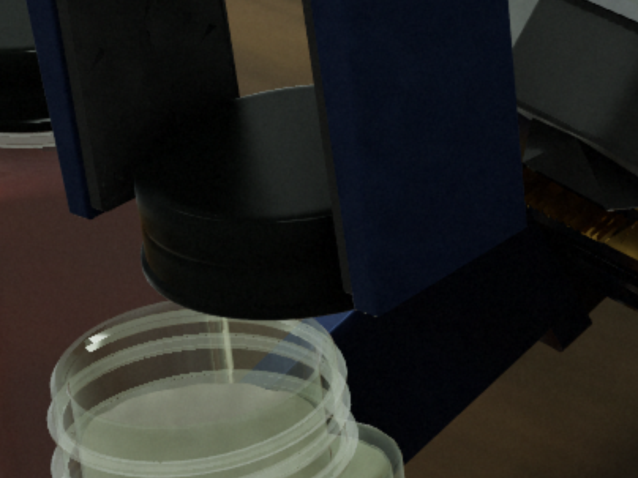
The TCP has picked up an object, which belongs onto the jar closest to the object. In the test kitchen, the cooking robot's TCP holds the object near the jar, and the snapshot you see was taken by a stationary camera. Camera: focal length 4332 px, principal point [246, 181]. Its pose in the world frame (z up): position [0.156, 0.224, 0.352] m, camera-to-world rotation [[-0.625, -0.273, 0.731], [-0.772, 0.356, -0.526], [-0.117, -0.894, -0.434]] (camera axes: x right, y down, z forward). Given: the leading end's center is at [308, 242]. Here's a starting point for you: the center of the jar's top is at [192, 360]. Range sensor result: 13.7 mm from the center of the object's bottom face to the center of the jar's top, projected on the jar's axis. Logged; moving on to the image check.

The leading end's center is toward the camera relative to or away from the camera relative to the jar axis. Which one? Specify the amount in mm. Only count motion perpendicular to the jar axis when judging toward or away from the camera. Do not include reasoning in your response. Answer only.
away, 0.9 mm
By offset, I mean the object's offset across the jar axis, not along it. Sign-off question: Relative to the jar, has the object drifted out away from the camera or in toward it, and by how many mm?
Out away from the camera, 0.9 mm
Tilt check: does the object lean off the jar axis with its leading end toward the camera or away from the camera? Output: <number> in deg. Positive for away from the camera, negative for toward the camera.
-0.5
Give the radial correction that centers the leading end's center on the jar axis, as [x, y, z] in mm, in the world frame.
[8.6, 13.7, 0.0]
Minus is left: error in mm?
16.1 mm
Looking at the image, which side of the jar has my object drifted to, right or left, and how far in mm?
Right, 16.1 mm
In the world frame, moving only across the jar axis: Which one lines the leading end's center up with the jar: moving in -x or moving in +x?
+x
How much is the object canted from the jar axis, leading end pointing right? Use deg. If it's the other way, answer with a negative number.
1.3
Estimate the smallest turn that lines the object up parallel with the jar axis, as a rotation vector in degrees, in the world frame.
[1, -1, 0]
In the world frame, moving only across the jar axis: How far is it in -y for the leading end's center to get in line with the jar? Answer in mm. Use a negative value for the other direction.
-13.7
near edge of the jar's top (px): [199, 430]
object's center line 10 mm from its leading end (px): [297, 170]
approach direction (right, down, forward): [0.12, 0.89, 0.43]
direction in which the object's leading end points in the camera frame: [0.14, 0.89, 0.43]
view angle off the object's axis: 63.8 degrees
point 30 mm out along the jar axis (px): [161, 143]
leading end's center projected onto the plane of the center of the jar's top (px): [320, 340]
